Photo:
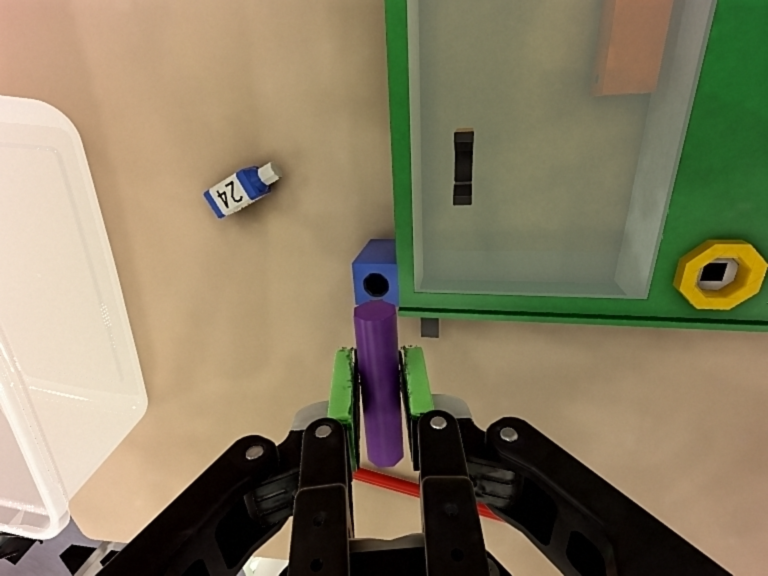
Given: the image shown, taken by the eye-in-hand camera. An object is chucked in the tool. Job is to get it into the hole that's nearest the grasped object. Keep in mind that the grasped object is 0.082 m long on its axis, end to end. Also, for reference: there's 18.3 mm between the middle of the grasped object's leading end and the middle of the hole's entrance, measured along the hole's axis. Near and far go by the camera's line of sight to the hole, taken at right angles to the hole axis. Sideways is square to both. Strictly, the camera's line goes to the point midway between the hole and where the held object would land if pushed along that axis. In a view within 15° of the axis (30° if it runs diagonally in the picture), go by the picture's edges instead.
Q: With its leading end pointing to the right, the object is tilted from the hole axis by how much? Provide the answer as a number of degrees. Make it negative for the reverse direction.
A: -12
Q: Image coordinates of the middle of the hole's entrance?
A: x=376, y=285
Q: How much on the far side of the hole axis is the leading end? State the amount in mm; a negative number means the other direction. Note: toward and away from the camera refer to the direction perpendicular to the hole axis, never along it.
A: 1.0
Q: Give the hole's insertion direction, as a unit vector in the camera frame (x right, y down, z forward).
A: [0.19, -0.40, 0.89]
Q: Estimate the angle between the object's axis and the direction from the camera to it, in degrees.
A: 26 deg
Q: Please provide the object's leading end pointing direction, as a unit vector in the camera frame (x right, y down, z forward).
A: [-0.04, -0.40, 0.91]
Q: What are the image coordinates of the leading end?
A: x=376, y=303
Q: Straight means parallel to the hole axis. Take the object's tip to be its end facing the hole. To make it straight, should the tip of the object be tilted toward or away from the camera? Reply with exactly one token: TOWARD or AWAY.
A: TOWARD
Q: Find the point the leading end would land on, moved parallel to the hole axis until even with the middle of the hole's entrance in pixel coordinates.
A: x=382, y=290
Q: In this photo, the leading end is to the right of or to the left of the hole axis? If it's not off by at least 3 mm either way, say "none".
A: Right
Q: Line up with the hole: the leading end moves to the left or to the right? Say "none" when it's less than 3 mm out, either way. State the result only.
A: Left
